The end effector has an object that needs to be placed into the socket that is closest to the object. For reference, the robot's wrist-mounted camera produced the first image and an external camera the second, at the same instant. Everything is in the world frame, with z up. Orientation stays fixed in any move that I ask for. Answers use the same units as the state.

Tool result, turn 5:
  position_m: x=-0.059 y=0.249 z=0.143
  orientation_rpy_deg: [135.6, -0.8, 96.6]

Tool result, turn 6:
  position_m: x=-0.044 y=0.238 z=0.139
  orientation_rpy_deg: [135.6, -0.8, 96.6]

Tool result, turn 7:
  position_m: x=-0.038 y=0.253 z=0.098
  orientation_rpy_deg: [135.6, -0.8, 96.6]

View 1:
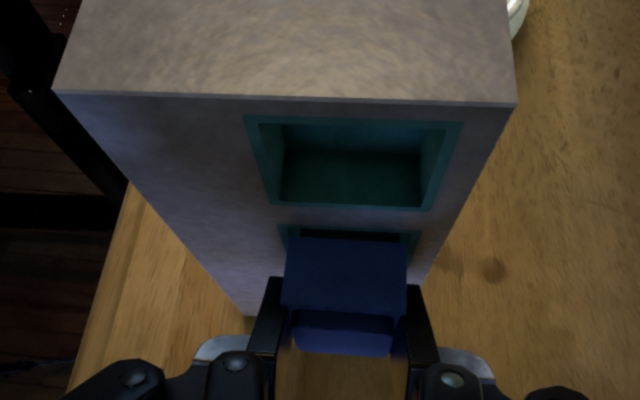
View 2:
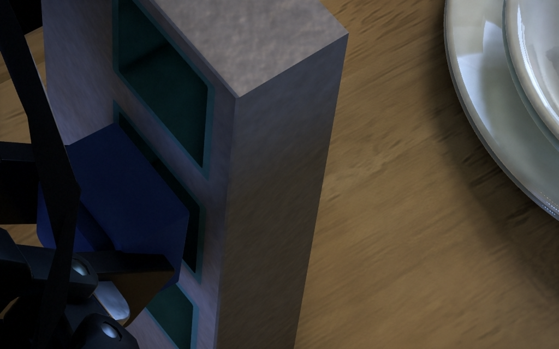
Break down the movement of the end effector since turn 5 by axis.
x=0.021 y=0.004 z=-0.045

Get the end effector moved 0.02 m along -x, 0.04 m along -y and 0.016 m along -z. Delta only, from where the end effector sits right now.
x=-0.020 y=-0.040 z=-0.016
